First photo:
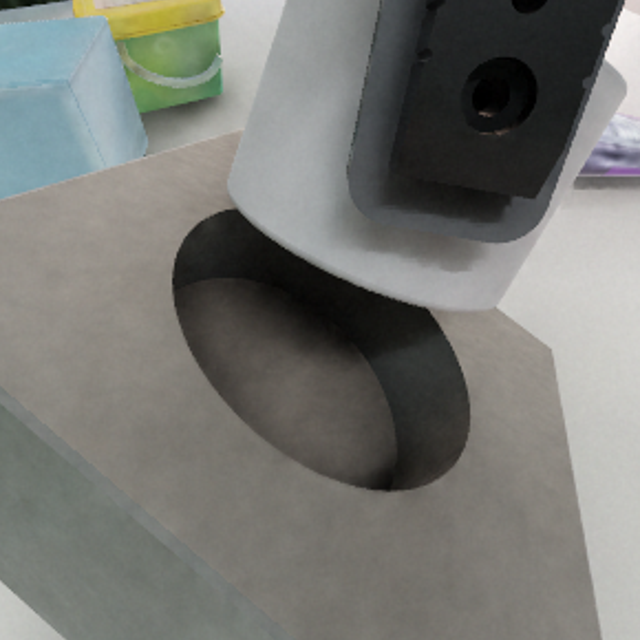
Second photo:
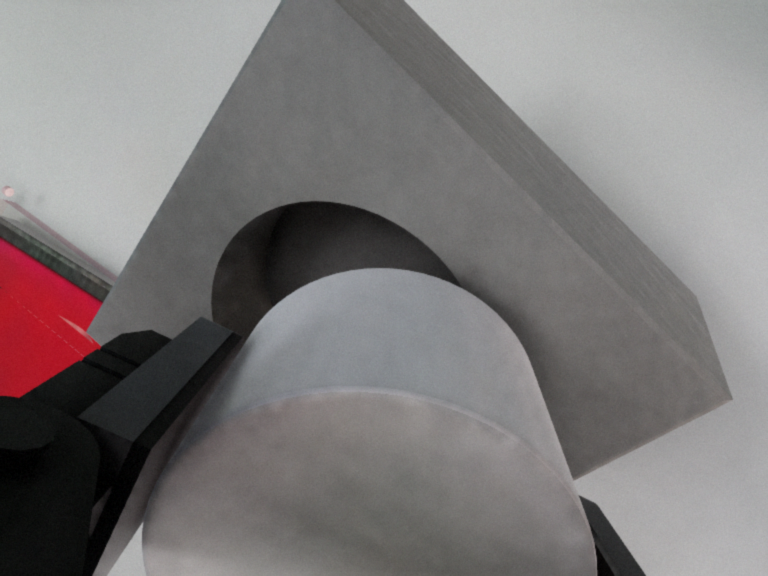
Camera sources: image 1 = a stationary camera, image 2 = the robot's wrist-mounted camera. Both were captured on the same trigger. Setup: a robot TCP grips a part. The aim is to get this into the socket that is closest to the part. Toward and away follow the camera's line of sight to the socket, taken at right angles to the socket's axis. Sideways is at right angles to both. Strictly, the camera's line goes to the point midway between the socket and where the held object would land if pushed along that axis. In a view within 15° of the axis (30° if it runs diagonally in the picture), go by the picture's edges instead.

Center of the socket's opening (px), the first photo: (334, 318)
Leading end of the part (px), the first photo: (361, 234)
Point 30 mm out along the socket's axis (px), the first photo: (446, 187)
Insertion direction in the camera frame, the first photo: [-0.49, 0.69, 0.53]
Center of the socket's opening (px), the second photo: (337, 344)
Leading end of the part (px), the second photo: (384, 406)
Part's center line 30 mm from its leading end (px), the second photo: (369, 538)
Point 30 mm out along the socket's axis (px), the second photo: (257, 441)
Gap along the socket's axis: 9.9 mm
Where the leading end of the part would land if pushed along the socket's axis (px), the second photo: (401, 376)
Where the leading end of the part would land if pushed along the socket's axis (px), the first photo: (334, 269)
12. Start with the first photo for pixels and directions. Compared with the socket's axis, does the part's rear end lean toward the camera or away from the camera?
Away
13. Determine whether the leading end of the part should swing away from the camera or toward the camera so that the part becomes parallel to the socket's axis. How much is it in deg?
Away, 9°
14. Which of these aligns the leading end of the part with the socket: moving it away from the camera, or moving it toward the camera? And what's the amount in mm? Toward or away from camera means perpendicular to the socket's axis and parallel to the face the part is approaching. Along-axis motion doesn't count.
Toward, 12.9 mm
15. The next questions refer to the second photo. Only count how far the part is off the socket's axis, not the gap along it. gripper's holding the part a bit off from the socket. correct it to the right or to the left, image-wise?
to the left
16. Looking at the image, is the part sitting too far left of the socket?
No
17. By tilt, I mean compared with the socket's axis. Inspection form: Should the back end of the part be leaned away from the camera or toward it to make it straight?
The back end should be leaned 11° away from the camera.
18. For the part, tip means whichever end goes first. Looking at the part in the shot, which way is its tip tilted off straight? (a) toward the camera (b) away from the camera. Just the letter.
b
